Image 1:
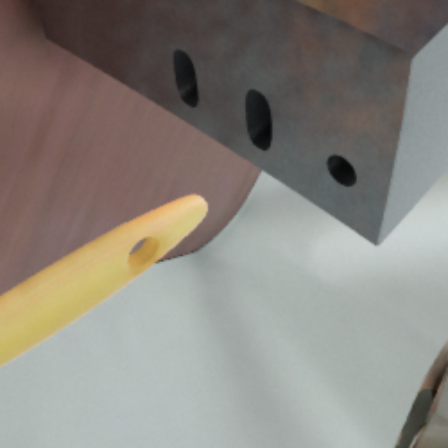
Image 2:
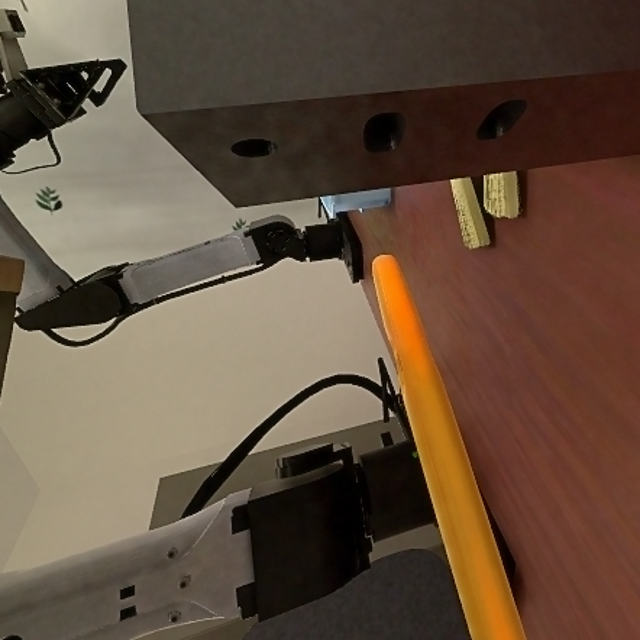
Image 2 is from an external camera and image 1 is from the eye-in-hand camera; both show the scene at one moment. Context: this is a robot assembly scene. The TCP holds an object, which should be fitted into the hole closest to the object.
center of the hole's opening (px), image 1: (258, 120)
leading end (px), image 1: (204, 201)
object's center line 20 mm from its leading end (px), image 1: (126, 253)
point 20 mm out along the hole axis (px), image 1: (196, 170)
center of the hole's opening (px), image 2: (384, 134)
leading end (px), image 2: (381, 255)
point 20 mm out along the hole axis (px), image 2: (403, 239)
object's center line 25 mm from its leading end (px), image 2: (427, 406)
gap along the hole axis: 22.8 mm
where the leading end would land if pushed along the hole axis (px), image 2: (358, 127)
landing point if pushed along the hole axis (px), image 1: (274, 143)

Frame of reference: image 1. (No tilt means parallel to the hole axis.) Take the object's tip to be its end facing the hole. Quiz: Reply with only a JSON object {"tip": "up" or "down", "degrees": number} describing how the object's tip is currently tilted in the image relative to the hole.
{"tip": "down", "degrees": 5}

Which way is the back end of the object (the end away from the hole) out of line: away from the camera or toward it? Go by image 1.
Away from the camera

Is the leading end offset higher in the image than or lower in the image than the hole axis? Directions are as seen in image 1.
lower

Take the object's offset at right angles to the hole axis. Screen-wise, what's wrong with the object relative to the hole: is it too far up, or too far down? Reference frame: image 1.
It's too far down on the screen.
